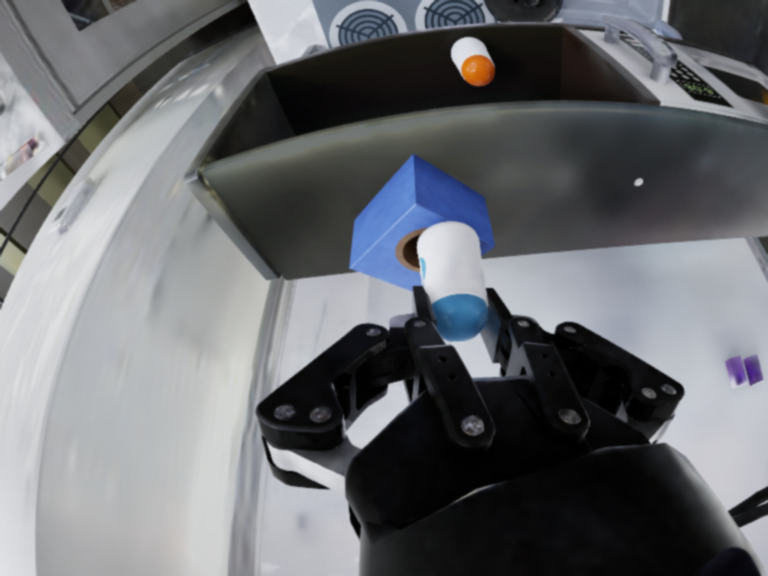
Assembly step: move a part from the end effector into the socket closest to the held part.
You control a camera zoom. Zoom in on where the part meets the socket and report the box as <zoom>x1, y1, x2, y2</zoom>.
<zoom>300, 130, 560, 390</zoom>
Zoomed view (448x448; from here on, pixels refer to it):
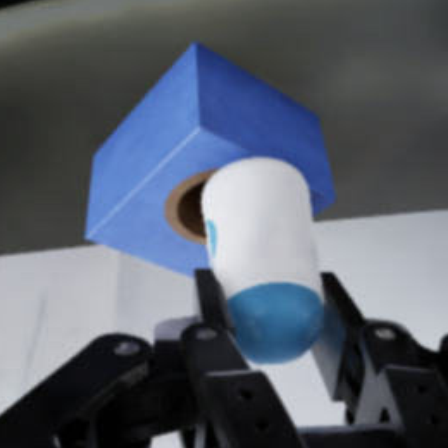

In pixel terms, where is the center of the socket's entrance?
[230, 210]

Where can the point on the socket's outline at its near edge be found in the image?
[226, 176]

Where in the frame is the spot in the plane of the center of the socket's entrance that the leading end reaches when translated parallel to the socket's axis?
[253, 184]

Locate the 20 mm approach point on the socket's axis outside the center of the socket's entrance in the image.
[233, 260]

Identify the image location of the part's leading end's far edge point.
[256, 226]

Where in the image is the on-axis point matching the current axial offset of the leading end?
[230, 219]

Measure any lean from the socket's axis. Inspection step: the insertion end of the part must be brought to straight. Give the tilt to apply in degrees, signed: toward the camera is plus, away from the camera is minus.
6°

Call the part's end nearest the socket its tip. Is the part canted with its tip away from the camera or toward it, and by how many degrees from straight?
Tip away from the camera, 6°

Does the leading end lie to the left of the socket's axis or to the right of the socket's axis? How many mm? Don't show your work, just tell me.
right, 8.6 mm

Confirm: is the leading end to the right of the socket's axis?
yes

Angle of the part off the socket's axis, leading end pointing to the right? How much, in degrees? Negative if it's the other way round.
-2

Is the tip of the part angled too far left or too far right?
Too far left

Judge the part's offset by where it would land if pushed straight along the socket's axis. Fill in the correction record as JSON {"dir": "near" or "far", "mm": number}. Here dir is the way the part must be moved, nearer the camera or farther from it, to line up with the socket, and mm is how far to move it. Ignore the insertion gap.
{"dir": "far", "mm": 13.3}

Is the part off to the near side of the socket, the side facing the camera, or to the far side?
near

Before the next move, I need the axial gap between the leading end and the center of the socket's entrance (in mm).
3.6 mm

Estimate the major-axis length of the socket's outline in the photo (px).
106 px

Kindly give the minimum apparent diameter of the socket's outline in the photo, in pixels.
64 px

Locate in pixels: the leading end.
[254, 192]

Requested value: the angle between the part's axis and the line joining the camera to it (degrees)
46°
